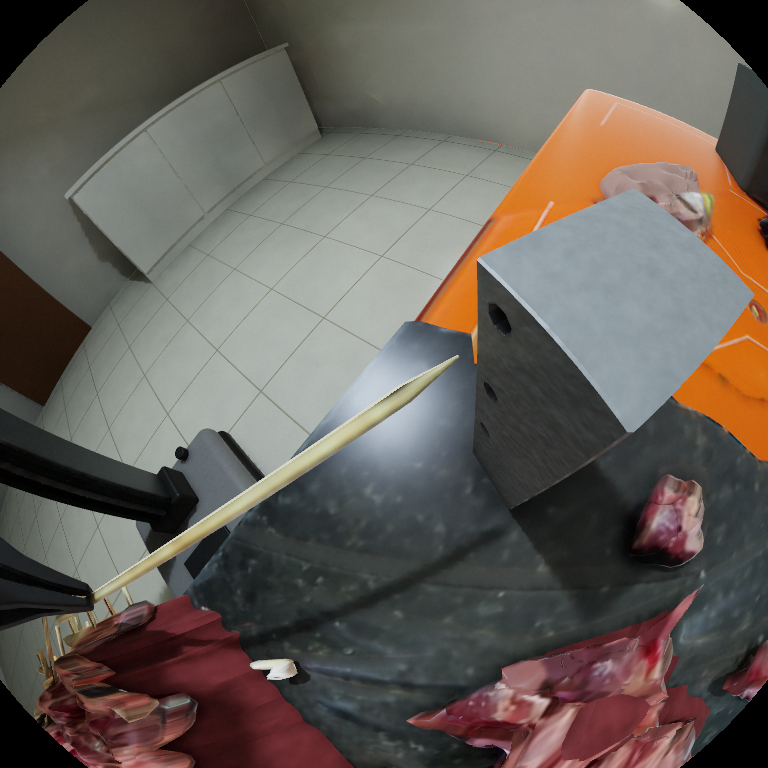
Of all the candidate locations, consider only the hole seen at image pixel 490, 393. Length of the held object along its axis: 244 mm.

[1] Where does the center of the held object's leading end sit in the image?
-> x=458, y=356
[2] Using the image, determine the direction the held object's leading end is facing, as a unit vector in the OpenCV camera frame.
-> [0.82, -0.57, -0.03]
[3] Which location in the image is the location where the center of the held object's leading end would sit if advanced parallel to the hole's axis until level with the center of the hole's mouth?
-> x=462, y=354
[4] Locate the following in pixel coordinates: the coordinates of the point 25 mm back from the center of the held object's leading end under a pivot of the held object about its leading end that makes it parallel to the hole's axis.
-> x=370, y=407
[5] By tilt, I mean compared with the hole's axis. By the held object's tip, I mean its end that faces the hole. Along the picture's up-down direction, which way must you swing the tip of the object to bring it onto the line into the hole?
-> Downward
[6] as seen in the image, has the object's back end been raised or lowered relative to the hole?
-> it's been lowered.
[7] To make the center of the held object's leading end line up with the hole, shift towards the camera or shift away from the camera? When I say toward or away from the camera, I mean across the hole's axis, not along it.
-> Towards
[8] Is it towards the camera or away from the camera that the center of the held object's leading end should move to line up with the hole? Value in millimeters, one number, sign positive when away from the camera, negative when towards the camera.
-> -5
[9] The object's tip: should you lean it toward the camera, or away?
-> away
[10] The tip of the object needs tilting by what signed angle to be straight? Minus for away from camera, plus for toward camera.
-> -3°
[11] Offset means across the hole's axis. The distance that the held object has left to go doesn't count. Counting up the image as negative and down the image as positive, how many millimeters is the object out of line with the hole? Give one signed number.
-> -12 mm
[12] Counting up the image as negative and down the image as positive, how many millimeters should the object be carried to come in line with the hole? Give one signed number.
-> +12 mm
